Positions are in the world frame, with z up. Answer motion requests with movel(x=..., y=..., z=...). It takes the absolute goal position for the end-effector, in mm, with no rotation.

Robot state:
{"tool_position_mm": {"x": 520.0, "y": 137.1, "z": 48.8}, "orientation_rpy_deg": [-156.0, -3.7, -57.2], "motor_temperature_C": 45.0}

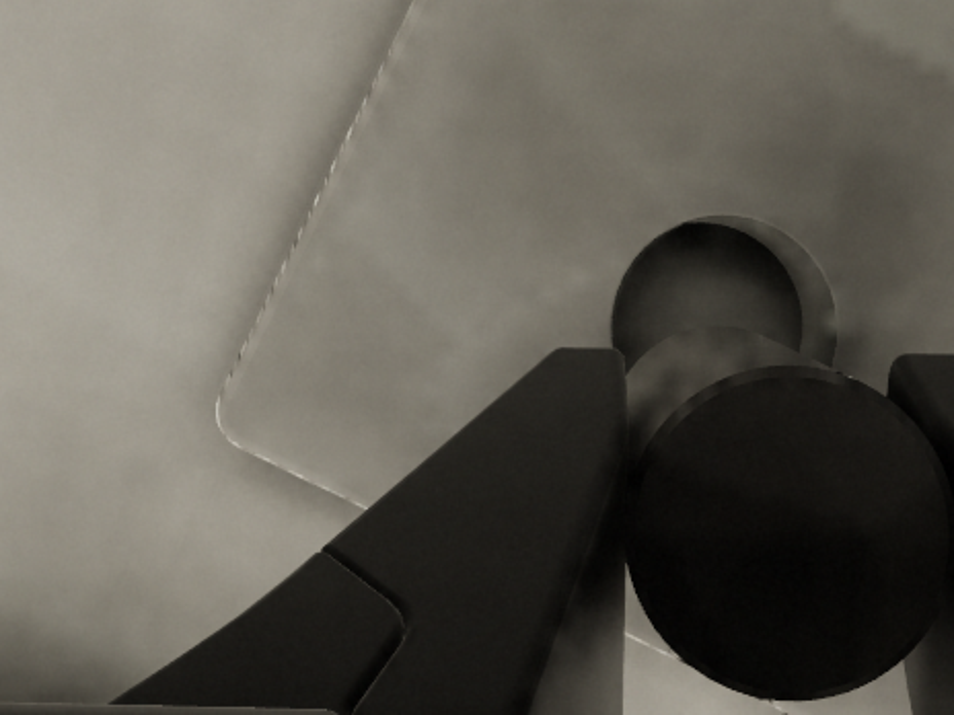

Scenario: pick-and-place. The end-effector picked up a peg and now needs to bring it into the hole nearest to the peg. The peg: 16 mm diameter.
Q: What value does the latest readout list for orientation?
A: [-156.0, -3.7, -57.2]
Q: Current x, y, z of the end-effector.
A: {"x": 520.0, "y": 137.1, "z": 48.8}
